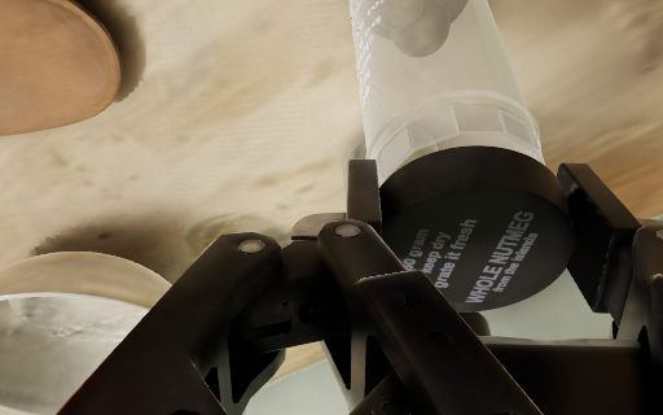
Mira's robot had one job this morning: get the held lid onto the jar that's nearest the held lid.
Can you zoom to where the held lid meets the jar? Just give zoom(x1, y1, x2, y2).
zoom(270, 40, 570, 340)
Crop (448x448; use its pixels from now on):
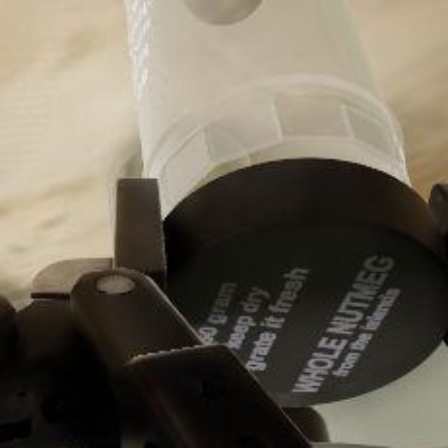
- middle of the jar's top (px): (284,229)
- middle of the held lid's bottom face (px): (291,264)
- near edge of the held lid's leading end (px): (264,160)
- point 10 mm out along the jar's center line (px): (297,275)
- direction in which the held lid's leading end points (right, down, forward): [0.04, -0.74, 0.67]
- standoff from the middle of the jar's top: 2.9 mm
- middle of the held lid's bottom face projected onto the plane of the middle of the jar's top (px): (288,251)
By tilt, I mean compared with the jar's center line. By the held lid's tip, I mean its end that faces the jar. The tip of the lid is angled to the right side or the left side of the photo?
It is angled to the right side.
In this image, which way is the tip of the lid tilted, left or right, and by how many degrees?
Right, 6 degrees
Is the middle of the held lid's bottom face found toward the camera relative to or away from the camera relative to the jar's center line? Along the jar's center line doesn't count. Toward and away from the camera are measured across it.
away
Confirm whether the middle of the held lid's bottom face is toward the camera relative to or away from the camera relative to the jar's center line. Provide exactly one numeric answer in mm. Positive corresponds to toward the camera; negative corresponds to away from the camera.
-6.2
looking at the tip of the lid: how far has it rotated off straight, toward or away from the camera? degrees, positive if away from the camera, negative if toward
+4°
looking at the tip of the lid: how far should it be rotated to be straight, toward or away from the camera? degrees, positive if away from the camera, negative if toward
-4°
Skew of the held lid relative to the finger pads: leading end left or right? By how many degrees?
1 degree right
